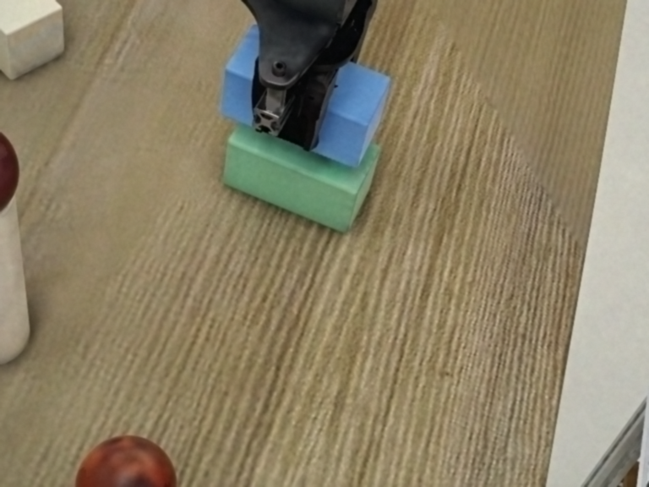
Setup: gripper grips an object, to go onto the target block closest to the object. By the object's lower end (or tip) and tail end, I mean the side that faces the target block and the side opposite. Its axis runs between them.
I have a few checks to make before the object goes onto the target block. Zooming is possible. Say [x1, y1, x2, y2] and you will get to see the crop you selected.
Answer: [160, 0, 460, 300]
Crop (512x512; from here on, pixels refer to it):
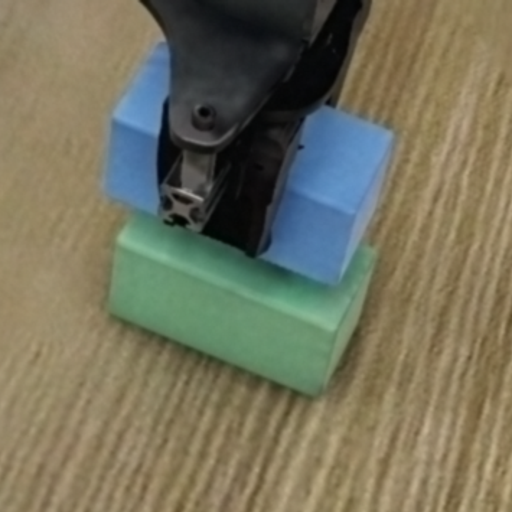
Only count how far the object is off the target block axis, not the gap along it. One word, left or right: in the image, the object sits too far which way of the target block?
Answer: left
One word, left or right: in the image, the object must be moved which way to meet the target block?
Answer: right
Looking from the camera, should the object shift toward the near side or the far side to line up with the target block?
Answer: Near side
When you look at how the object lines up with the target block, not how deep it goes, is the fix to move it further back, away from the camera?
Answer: No
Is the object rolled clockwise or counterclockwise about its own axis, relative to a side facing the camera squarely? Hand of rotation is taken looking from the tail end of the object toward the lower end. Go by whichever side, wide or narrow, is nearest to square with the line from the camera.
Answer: Clockwise
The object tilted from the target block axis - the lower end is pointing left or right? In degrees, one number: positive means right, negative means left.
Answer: 0
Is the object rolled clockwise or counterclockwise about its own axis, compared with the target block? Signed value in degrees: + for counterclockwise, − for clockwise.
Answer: -1
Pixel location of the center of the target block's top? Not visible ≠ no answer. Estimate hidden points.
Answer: (246, 241)
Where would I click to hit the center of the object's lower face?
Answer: (239, 202)
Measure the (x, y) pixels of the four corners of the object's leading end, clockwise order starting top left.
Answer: (148, 118), (376, 209), (335, 290), (100, 196)
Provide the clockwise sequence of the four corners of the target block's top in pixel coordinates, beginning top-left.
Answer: (158, 160), (377, 243), (338, 326), (112, 240)
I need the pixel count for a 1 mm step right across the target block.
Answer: 4.1
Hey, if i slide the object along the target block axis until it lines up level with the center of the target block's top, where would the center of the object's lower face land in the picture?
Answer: (234, 232)
